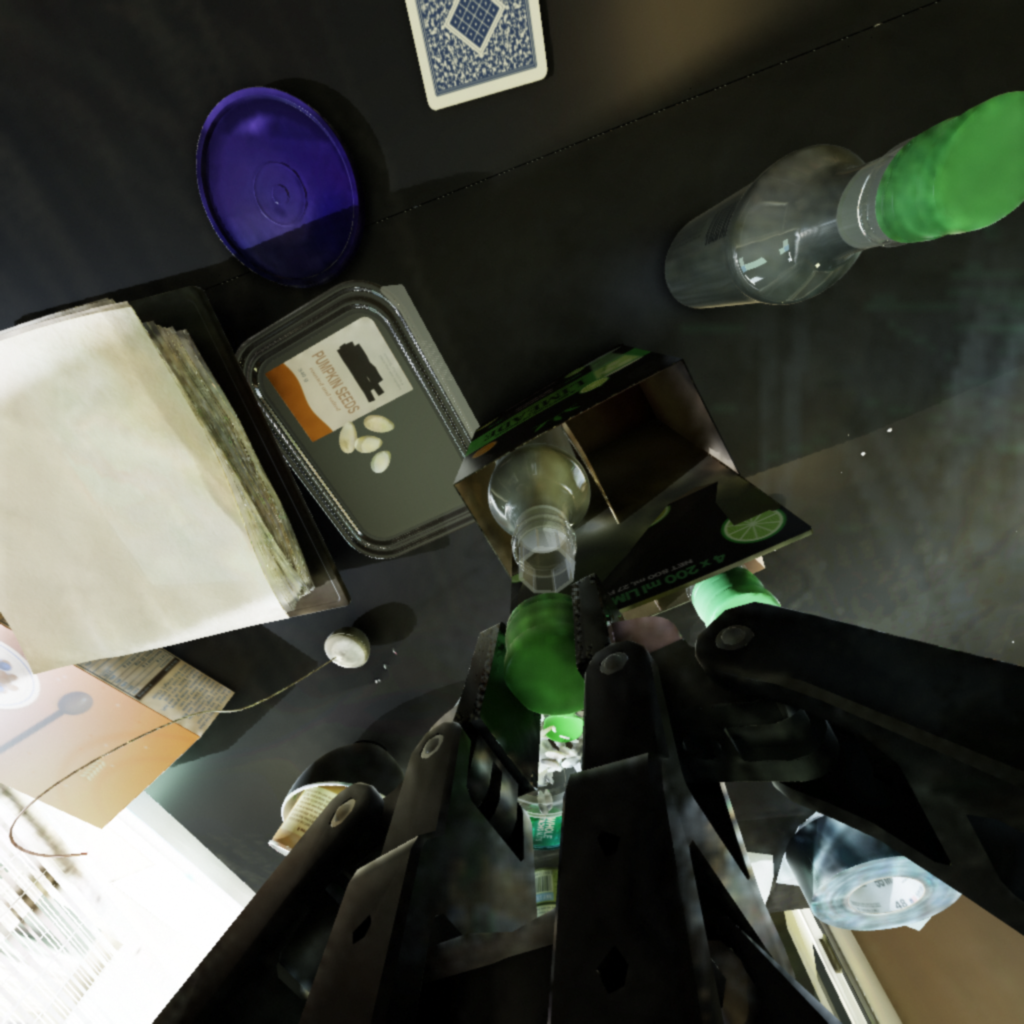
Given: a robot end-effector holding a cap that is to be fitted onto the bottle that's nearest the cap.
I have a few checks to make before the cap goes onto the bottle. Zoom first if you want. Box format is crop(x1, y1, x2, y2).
crop(400, 490, 630, 720)
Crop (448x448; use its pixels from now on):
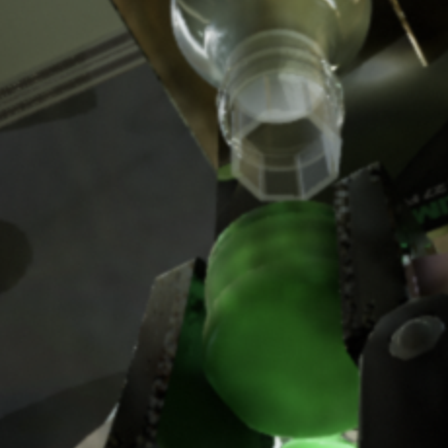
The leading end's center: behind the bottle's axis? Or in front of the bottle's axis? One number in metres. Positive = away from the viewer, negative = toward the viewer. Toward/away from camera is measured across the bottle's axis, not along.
0.000
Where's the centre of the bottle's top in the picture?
(285, 157)
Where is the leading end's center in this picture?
(295, 273)
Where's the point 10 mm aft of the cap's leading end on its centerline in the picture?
(301, 323)
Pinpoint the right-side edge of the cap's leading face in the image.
(384, 265)
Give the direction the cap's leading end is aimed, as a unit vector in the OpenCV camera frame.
[0.02, -0.38, 0.92]
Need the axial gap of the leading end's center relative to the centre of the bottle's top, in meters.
0.030 m
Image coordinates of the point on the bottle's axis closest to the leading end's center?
(298, 274)
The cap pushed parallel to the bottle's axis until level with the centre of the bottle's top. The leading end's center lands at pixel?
(283, 157)
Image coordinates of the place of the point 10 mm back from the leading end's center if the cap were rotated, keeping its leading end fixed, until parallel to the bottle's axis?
(300, 326)
